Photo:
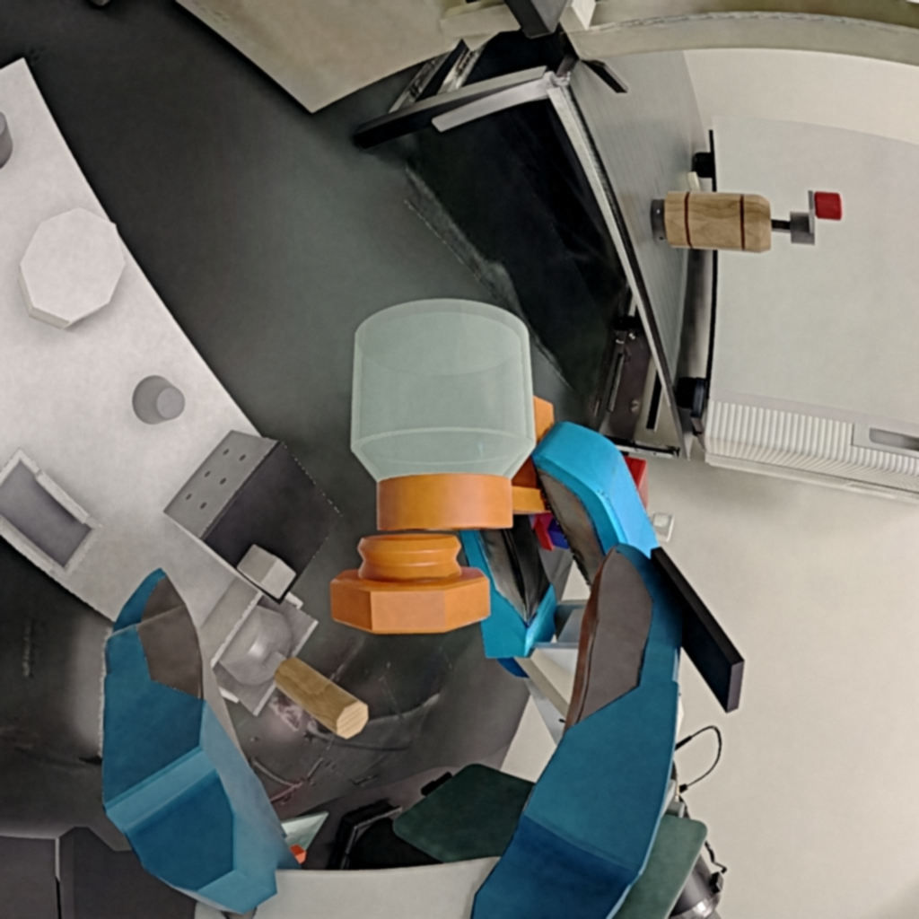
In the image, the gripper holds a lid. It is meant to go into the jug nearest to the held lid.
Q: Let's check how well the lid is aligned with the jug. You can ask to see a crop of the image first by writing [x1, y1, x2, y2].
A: [300, 440, 570, 710]
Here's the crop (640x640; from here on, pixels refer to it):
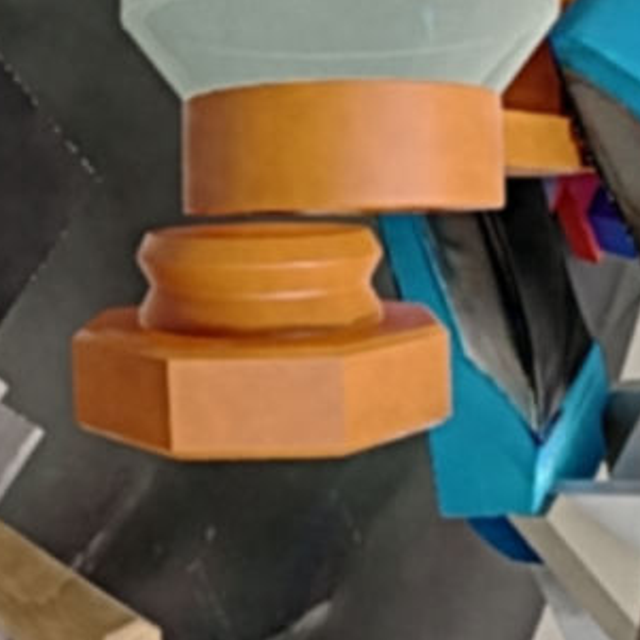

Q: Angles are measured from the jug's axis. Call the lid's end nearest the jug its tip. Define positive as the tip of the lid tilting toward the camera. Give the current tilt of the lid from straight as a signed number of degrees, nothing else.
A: 4

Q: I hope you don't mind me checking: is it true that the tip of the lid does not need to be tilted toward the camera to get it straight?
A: Yes

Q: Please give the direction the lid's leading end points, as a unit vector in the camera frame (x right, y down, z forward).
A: [-0.03, -0.99, 0.10]

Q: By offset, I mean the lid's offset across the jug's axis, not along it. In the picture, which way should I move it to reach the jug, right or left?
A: right

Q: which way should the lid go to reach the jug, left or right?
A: right

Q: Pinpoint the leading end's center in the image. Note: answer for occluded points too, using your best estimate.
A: x=258, y=230

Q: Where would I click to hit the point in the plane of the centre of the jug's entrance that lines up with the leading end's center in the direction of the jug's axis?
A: x=258, y=212

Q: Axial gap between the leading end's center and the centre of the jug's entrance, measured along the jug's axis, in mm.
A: 2.3 mm

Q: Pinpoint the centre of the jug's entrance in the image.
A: x=344, y=211

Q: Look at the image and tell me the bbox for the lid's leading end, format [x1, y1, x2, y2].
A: [141, 223, 374, 239]

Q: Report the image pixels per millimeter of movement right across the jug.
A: 8.0

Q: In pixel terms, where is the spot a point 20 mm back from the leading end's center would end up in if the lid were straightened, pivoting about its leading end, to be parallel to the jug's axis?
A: x=262, y=391

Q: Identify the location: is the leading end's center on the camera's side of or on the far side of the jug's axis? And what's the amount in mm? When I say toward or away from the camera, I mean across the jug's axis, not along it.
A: Hard to tell from this view: probably between 13.0 mm to the camera's side and 13.0 mm to the far side. A closer look or another angle would help.

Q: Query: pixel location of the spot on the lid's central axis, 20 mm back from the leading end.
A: x=263, y=389
